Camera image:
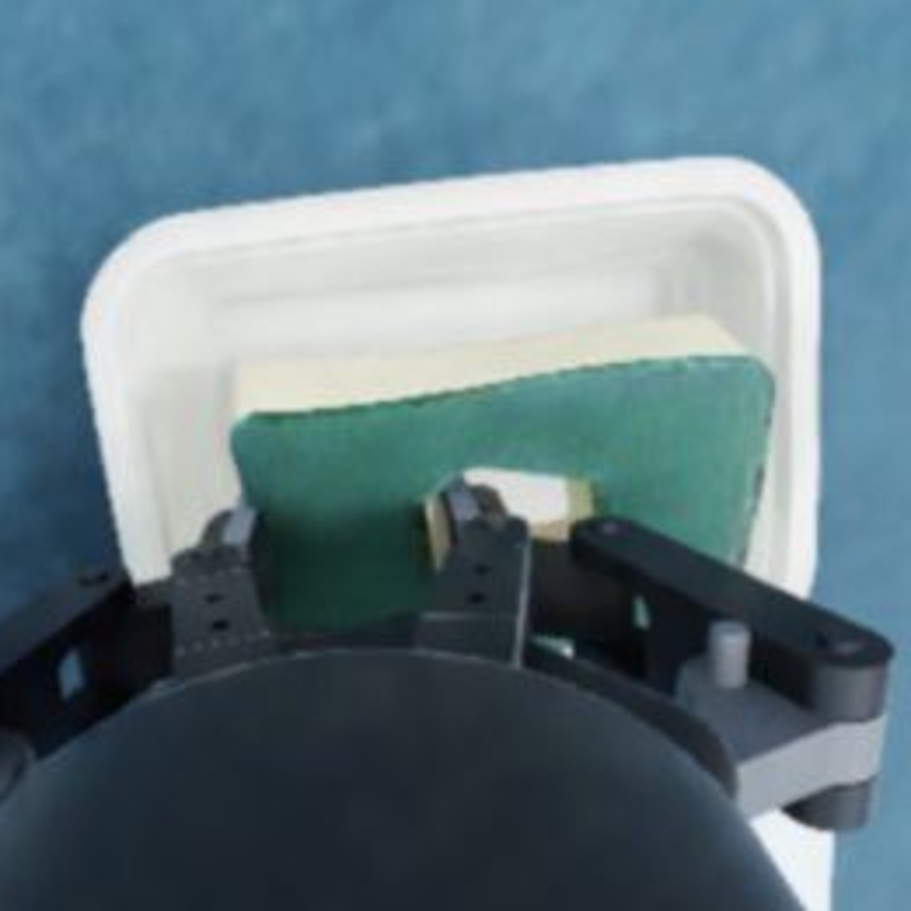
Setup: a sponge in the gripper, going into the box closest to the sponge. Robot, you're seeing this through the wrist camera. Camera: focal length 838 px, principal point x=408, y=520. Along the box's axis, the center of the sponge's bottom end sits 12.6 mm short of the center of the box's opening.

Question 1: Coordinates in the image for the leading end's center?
x=477, y=477
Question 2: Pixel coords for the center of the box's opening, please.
x=465, y=445
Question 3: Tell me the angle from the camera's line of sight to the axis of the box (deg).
10.0°
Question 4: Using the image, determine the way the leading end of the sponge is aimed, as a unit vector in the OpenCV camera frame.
[-0.08, -0.54, 0.84]
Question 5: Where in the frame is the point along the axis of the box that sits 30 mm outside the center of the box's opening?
x=477, y=466
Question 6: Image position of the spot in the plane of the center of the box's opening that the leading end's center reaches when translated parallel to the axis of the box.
x=472, y=468
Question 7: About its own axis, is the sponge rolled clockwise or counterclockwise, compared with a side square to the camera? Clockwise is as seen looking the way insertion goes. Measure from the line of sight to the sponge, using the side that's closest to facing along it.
clockwise
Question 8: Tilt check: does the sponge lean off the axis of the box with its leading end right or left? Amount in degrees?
left, 3.5°
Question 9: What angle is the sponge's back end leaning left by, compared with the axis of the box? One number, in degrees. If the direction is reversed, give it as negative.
-3.5
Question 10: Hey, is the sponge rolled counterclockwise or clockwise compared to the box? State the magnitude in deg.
0.0°
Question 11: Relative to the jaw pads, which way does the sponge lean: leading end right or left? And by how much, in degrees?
Can't tell exactly from this view: somewhere between 32.0° left and 43.0° right. I'd look again from closer, or from another side.
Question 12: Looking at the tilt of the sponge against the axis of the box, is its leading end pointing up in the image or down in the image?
up
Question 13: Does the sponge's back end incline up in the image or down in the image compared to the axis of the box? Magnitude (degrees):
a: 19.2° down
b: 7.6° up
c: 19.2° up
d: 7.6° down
a
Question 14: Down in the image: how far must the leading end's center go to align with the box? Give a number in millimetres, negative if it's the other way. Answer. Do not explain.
-6
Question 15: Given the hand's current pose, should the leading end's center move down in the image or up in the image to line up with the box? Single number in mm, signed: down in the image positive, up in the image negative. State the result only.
-6
